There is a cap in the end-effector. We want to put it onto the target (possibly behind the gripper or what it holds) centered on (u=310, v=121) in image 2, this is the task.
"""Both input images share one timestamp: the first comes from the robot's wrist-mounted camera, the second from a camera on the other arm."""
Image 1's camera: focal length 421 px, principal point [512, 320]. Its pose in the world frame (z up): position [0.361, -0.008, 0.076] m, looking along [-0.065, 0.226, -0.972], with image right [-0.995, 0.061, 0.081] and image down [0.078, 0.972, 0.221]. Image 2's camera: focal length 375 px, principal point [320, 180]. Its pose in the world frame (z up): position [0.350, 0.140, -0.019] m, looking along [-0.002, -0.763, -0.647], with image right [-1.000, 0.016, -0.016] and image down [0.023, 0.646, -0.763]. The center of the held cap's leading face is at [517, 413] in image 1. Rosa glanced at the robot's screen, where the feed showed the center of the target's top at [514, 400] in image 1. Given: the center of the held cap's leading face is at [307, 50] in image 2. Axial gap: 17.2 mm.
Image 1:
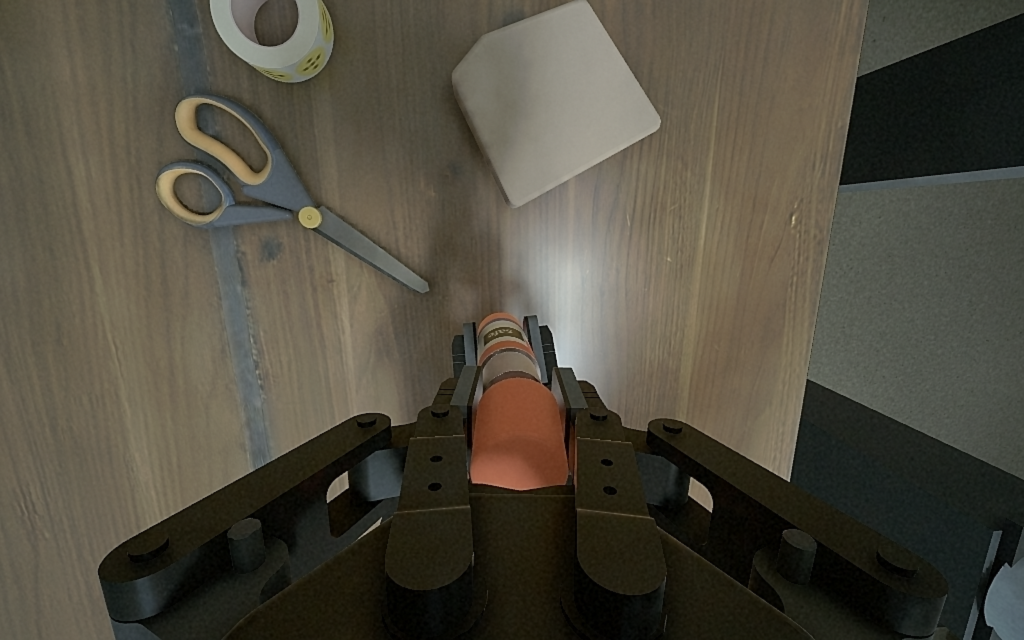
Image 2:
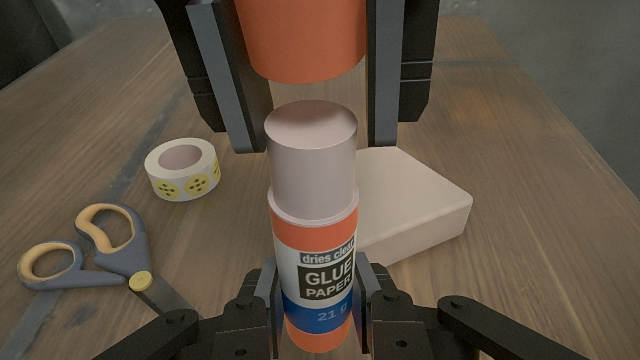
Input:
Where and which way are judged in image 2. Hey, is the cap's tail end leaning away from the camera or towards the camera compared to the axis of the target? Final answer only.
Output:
towards
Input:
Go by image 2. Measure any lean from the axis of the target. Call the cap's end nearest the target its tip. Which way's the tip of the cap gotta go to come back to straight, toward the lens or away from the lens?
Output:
Toward
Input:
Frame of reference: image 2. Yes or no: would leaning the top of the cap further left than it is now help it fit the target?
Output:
no
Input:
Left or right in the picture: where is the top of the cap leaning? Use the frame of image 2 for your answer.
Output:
Left
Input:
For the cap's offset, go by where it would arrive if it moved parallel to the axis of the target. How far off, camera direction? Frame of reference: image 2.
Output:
3.1 mm too far from the camera.
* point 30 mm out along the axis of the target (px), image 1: [522, 441]
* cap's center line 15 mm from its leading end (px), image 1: [518, 442]
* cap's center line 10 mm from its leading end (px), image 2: [301, 7]
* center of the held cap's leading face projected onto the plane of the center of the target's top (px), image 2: [310, 115]
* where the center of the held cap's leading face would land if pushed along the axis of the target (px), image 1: [513, 393]
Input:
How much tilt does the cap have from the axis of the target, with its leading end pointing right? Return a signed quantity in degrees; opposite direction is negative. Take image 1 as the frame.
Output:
6
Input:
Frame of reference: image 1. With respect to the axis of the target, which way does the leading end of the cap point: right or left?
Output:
right
